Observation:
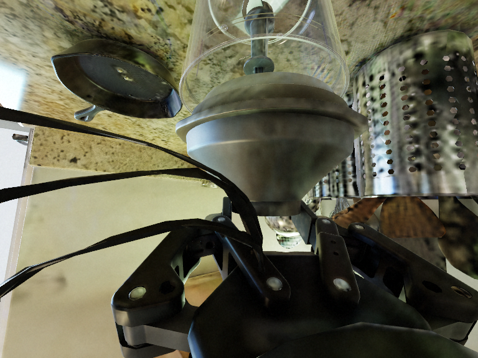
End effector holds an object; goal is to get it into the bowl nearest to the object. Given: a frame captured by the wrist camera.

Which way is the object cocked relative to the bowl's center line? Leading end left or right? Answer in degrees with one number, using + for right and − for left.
0.4

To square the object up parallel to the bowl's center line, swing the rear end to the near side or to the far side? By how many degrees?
near side, 5.4°

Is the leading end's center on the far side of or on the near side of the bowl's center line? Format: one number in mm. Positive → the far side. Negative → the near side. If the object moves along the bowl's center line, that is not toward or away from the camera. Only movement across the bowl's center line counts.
-6.0

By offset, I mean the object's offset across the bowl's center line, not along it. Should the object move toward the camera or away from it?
away
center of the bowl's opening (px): [259, 103]
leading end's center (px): [266, 108]
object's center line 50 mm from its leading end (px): [265, 168]
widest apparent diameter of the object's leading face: 132 px
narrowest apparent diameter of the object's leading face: 57 px
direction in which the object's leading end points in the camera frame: [0.01, -1.00, 0.04]
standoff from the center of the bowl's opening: 8.9 mm
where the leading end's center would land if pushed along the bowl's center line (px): [265, 98]
